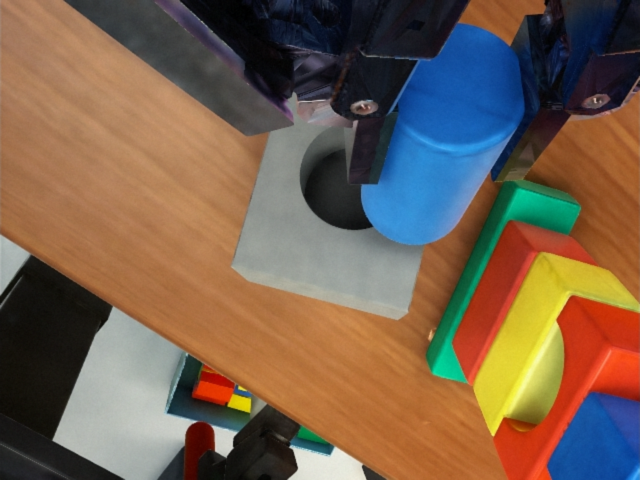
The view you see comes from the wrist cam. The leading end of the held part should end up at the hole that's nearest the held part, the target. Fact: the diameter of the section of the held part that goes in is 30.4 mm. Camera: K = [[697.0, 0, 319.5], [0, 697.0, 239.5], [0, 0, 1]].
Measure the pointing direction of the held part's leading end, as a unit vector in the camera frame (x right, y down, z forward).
[-0.02, 0.30, 0.95]
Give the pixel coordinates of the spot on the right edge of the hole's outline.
[411, 174]
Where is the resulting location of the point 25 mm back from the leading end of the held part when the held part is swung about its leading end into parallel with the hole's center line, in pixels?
[423, 172]
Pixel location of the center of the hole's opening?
[354, 174]
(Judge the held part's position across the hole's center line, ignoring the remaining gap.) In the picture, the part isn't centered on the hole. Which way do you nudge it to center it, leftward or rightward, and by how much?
Leftward, 16.3 mm
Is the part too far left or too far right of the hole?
right
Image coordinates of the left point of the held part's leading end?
[359, 194]
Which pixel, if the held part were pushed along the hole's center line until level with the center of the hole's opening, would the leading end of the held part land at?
[411, 198]
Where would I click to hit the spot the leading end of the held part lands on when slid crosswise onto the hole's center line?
[355, 171]
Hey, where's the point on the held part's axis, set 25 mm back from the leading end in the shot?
[427, 158]
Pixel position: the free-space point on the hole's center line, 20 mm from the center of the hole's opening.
[356, 154]
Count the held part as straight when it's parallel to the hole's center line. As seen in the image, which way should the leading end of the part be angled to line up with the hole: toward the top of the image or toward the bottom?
top
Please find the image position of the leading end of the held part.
[412, 195]
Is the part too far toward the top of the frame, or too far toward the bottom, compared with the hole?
Too far toward the bottom
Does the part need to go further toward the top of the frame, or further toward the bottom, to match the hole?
Further toward the top
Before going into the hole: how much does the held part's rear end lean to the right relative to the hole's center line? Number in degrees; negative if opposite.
3
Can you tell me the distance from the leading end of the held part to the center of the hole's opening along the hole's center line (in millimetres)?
3.6
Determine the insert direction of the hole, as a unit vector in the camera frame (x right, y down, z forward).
[0.03, 0.17, 0.99]
